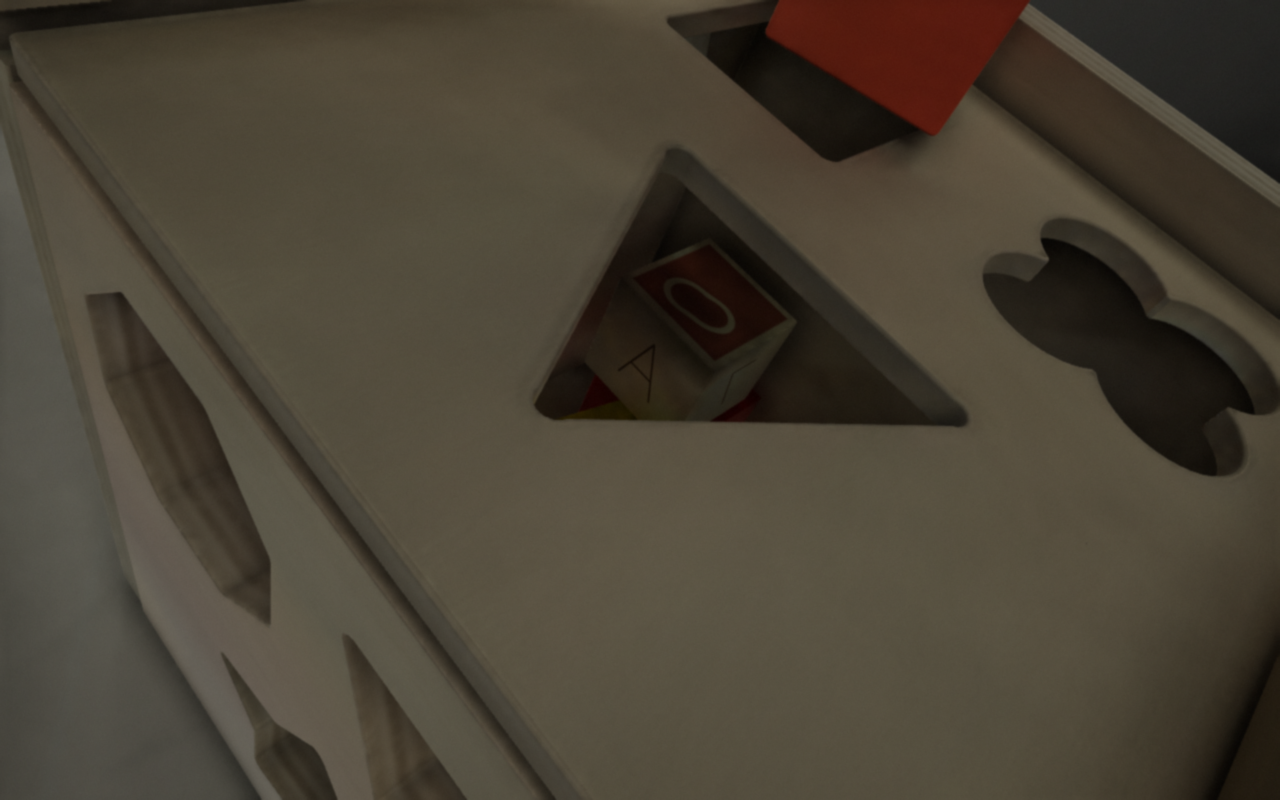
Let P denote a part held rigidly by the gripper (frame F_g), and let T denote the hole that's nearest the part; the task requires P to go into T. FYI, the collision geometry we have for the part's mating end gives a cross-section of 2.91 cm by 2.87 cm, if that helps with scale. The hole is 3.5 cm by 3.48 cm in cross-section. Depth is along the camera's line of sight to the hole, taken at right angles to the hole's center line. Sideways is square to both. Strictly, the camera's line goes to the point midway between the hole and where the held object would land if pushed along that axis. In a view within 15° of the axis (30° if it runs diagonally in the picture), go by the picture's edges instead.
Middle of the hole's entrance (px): (812, 69)
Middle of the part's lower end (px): (874, 56)
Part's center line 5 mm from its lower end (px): (891, 26)
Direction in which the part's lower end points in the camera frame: [-0.31, 0.60, 0.74]
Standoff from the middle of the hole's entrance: 4 mm
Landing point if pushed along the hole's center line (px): (859, 81)
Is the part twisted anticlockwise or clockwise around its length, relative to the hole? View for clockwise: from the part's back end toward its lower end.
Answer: Anticlockwise
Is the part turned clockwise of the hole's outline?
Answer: No.
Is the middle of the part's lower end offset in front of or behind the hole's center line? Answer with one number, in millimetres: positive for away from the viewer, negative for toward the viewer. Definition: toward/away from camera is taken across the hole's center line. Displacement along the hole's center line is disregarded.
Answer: 4
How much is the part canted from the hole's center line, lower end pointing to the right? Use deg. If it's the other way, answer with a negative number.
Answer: 0
